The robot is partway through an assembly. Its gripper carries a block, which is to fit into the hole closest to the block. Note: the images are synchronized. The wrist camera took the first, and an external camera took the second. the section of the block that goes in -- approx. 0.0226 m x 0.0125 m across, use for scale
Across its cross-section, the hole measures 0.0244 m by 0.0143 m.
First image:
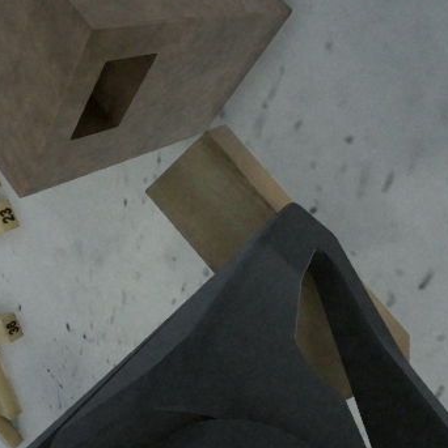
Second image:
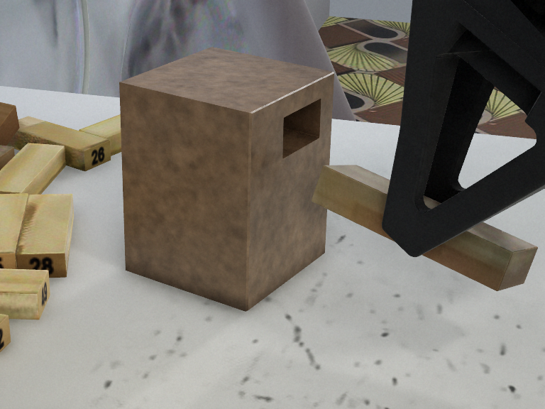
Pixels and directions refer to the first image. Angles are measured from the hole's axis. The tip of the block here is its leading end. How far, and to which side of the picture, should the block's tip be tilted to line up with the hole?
2° to the right
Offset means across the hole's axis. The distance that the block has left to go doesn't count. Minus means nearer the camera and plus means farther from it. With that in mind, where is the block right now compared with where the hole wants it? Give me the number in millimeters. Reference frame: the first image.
+14 mm
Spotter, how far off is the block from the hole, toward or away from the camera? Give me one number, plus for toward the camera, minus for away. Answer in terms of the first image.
-14 mm
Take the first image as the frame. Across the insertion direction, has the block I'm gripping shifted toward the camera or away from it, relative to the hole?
It has shifted away from the camera.
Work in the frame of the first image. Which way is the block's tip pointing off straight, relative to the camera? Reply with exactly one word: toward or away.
toward
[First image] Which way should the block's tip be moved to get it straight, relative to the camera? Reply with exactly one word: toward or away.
away
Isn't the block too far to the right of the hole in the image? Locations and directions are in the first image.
Yes
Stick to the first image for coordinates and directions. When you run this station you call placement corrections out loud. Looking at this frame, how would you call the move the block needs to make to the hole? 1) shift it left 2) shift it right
1
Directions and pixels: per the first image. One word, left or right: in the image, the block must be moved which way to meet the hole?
left
